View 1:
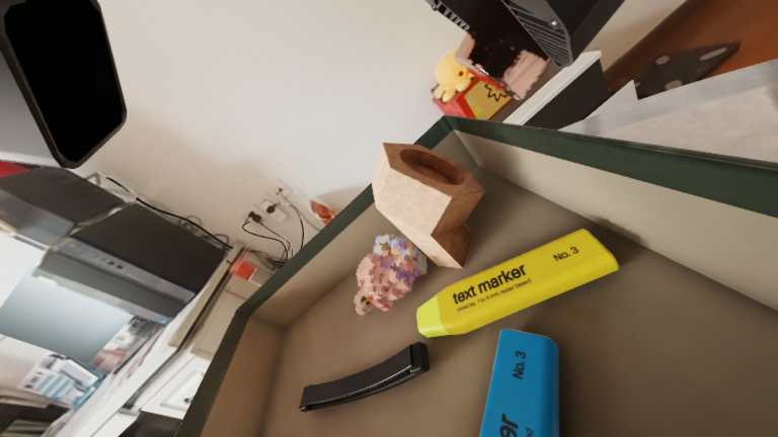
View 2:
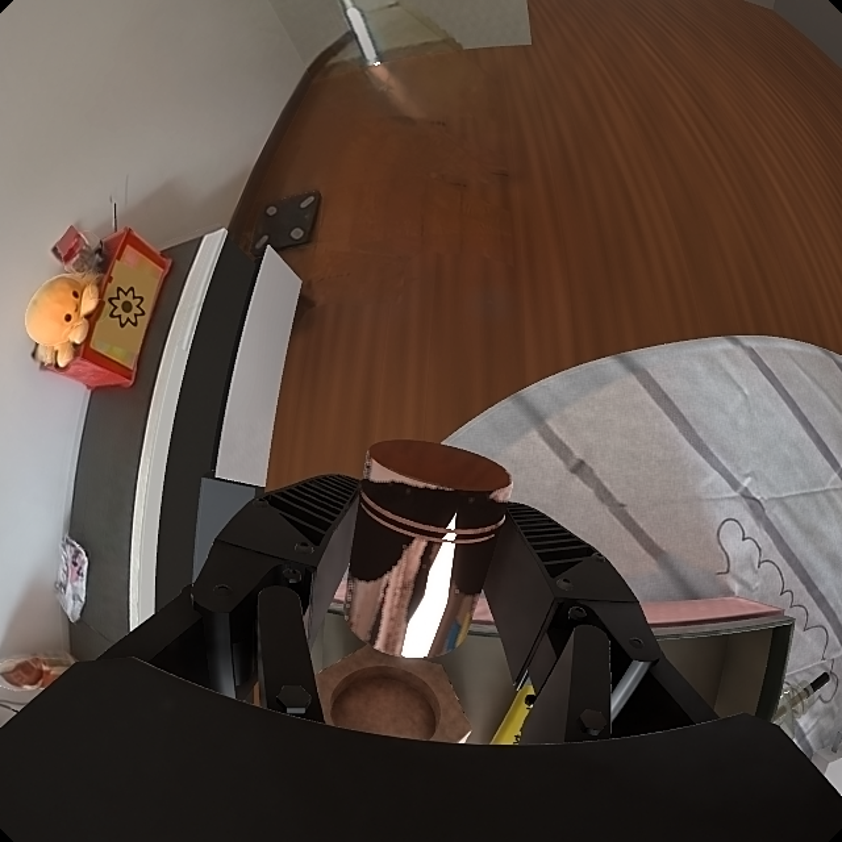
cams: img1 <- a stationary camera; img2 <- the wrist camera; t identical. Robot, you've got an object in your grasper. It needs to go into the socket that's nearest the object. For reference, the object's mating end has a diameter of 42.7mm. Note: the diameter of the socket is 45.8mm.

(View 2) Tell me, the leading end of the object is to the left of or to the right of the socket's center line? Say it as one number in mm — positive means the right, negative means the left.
0.8
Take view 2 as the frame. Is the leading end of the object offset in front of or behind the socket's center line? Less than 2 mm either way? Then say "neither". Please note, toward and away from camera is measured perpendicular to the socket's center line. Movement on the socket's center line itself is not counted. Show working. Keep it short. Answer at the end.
View 2: leading end at [406, 616], socket at [385, 708]
View 1: leading end at [486, 79], socket at [432, 165]
Let g be the gap along the axis, d the offset away from view 2's camera, and s the offset to the right in view 2
s ≈ 0.8 mm
In view 2 it looks 32.6 mm out along the axis: 0.5 g + 0.87 d = 32.6
In view 1 it looks 51.5 mm out along the axis: 0.95 g + 0.17 d - 0.26 s = 51.5
Solving: g = 53.2 mm, d = 6.9 mm
So: Behind
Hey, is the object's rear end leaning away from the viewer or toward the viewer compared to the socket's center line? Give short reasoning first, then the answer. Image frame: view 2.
Leading end at [406, 616]
50 mm back along its center line: [436, 483]
If it were straight, that would be at [429, 492]
The difference has a component of 12.4 px away from the viewer
At about 1.68 px/mm, that's 12.4 / 1.68 = 7.4 mm
Its rear end leans asin(7.4 / 50) = 9° that way, so its leading end points toward the viewer
So: Away
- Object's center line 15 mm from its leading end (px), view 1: [506, 49]
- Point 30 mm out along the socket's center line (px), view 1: [454, 119]
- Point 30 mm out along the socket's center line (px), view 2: [393, 670]
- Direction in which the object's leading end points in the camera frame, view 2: [-0.19, 0.96, 0.19]
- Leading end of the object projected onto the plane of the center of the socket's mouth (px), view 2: [390, 695]
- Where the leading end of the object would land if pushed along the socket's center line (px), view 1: [442, 168]
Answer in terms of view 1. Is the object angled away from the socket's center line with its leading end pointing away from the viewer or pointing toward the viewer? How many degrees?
3° toward
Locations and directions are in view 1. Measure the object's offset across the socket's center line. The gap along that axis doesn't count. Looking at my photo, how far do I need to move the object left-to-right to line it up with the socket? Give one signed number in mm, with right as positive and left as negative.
-6.3 mm
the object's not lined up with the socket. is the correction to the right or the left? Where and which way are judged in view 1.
to the left
